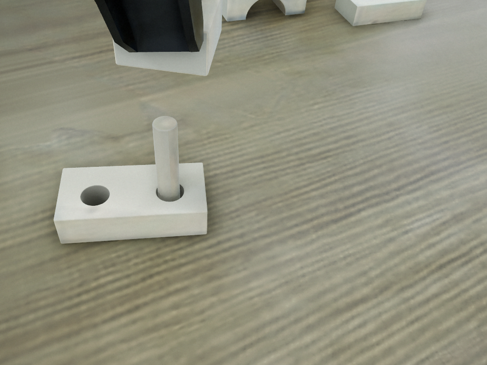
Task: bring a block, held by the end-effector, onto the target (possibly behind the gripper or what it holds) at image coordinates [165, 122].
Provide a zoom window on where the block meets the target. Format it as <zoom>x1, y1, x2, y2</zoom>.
<zoom>70, 0, 240, 170</zoom>
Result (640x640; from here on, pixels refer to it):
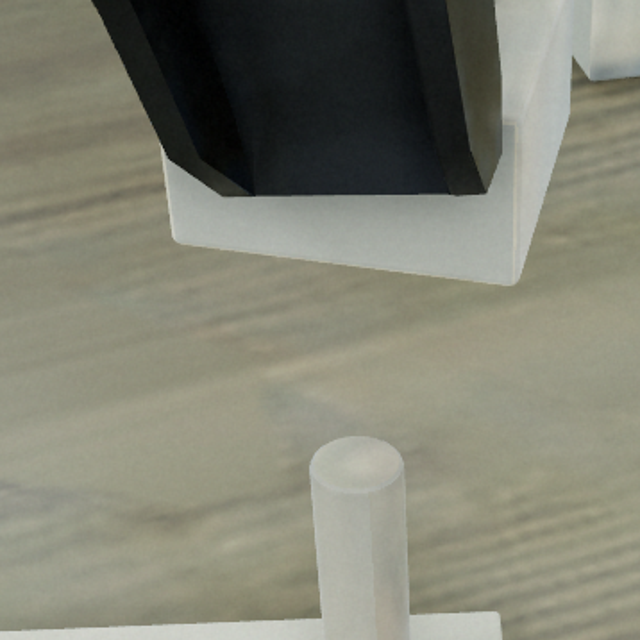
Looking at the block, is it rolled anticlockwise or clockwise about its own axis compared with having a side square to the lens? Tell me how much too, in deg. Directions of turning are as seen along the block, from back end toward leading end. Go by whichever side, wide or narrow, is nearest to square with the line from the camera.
clockwise, 14 degrees
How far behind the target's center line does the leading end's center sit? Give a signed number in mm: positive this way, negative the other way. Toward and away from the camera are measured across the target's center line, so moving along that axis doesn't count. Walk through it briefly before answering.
Leading end at (382, 178), target at (357, 460)
Gap along the axis ≈ 28.8 mm
Pushed straight on, it lands at (393, 439)
Its miss has a component of 20.0 px away from the viewer
Scale that way ≈ 6.24 px/mm
Offset = 20.0 / 6.24 = 3.2 mm
Final answer: 3.2
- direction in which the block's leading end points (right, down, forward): [-0.07, 0.71, 0.70]
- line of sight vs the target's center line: 52 degrees
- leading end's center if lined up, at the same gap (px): (342, 198)
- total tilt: 0 degrees
